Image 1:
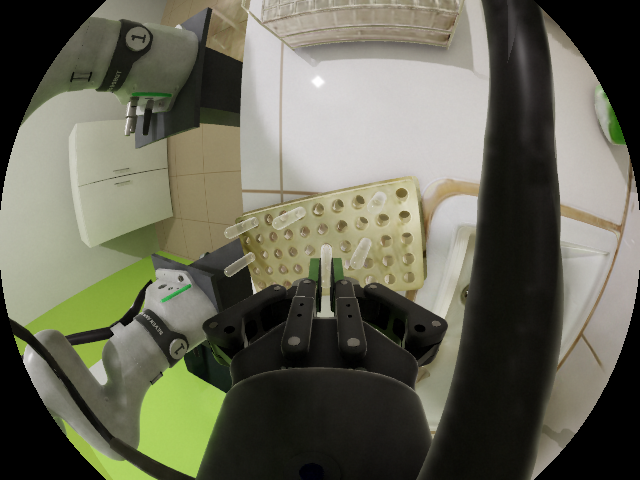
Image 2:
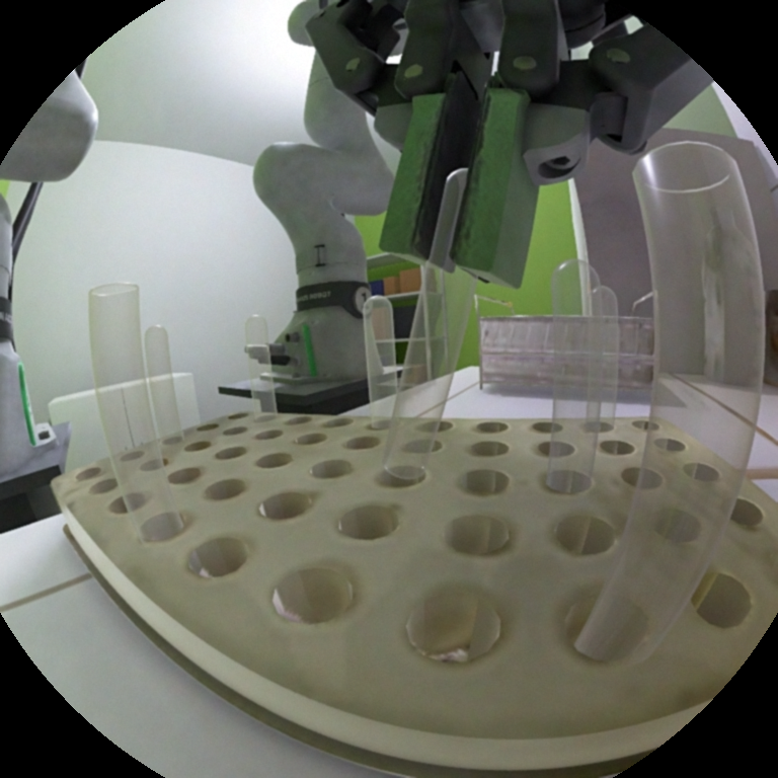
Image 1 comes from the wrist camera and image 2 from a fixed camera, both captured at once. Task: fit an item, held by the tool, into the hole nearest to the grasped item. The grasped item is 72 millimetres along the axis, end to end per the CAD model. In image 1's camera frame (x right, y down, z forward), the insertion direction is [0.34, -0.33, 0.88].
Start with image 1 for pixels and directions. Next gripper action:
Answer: Tilt the item's rear end 18° left, pivoting on its leading end. Then push it straight in.
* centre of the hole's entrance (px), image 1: (326, 248)
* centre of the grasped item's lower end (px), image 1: (326, 249)
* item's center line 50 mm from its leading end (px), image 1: (326, 271)
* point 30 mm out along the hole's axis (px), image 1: (317, 259)
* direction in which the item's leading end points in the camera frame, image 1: [0.03, -0.34, 0.94]
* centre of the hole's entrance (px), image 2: (402, 475)
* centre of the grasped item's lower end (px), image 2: (403, 466)
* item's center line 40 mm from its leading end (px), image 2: (443, 308)
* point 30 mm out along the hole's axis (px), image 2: (395, 358)
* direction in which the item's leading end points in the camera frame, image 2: [-0.20, 0.92, 0.34]
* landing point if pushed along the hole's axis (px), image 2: (403, 475)
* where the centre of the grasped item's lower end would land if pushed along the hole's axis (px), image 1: (327, 248)
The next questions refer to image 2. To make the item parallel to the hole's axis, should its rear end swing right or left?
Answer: left
